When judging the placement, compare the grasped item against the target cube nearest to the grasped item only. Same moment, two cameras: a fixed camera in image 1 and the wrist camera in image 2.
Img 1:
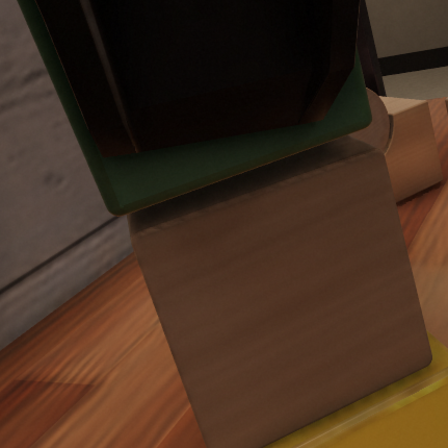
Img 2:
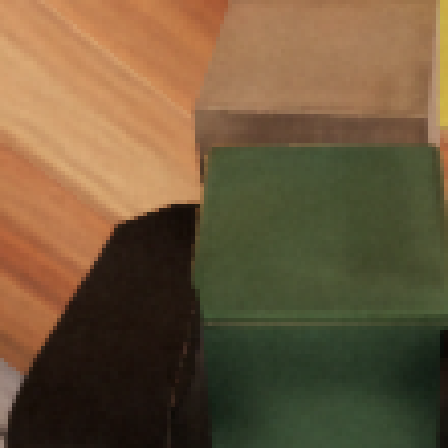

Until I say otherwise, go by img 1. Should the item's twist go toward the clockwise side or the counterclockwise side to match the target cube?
counterclockwise

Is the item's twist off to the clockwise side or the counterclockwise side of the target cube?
clockwise

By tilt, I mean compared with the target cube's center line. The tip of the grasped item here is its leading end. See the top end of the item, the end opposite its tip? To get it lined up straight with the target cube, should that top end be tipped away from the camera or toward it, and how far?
Away from the camera, 7 degrees.

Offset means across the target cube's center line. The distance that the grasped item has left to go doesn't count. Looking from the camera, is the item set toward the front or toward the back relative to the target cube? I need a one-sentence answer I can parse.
It is set toward the front.
